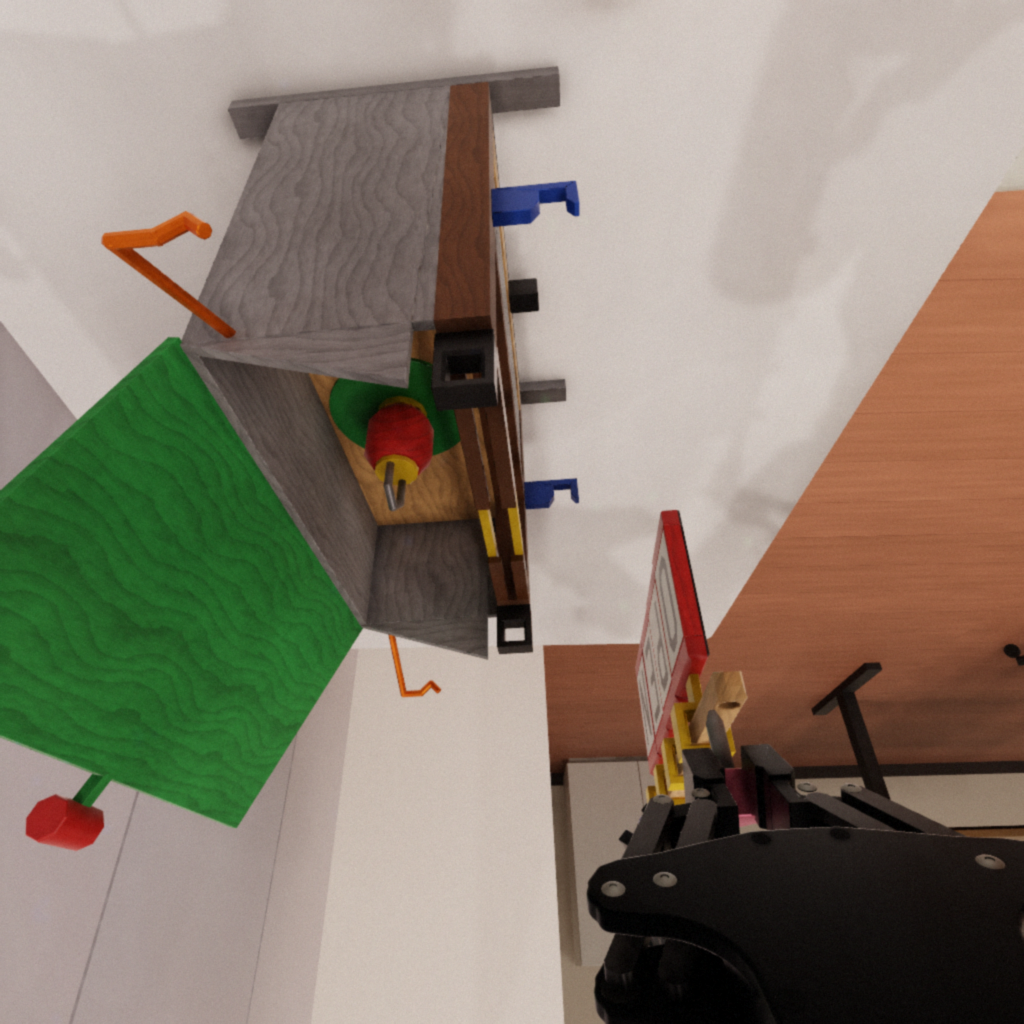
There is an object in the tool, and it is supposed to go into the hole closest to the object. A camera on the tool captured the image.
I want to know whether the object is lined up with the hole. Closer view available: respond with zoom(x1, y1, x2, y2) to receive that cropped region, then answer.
zoom(650, 660, 800, 810)
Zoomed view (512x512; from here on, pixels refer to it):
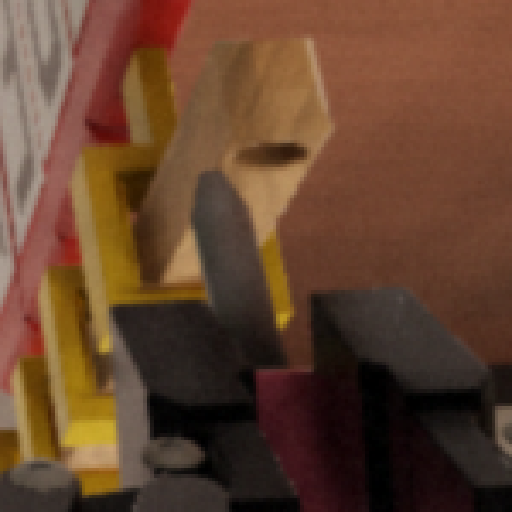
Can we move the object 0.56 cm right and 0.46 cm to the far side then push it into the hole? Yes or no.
No. Swing the object's tail end 3° to the far side, pivoting on its leading end. Then make that move, and slide it straight in.
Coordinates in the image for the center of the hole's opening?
(270, 155)
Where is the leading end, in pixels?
(210, 173)
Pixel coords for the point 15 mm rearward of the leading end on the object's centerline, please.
(249, 341)
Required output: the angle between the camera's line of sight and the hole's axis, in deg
73°
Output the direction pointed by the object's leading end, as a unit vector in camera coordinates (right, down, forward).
[-0.04, -0.78, 0.62]
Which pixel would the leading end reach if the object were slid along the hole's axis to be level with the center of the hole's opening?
(204, 147)
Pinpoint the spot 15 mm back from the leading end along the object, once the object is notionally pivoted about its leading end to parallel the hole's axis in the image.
(245, 344)
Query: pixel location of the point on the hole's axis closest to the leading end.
(276, 180)
